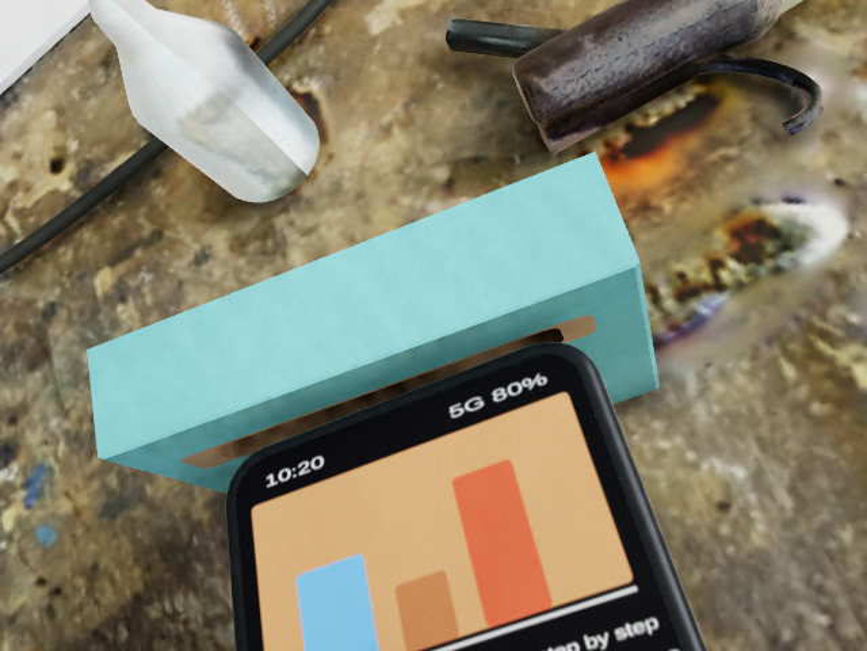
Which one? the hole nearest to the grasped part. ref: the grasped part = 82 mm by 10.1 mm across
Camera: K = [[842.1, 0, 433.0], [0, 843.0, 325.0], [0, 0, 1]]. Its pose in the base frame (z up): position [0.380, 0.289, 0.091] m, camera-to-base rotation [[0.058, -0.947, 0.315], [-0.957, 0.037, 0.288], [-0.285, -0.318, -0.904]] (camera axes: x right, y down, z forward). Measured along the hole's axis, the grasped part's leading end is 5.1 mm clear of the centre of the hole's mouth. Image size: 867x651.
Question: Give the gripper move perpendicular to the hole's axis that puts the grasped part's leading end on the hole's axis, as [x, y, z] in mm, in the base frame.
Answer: [-1.6, 4.7, -6.7]
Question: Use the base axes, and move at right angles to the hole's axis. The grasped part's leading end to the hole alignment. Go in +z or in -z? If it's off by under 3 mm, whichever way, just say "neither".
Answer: -z
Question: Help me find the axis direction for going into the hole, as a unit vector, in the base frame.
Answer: [0.95, 0.32, 0.00]
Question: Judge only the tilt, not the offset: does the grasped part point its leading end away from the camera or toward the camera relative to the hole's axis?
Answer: Away
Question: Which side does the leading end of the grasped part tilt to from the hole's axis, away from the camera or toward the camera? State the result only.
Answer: Away
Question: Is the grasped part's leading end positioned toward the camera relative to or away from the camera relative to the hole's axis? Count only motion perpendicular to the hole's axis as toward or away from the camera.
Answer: Toward
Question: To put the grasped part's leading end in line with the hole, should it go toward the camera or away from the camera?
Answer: Away
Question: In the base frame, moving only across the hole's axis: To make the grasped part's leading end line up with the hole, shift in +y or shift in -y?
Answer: +y
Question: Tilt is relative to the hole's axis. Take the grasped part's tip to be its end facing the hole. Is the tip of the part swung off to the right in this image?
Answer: Yes.
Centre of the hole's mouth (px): (384, 396)
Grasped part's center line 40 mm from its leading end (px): (441, 589)
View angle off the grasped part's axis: 60 degrees
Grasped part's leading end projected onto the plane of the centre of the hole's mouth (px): (395, 381)
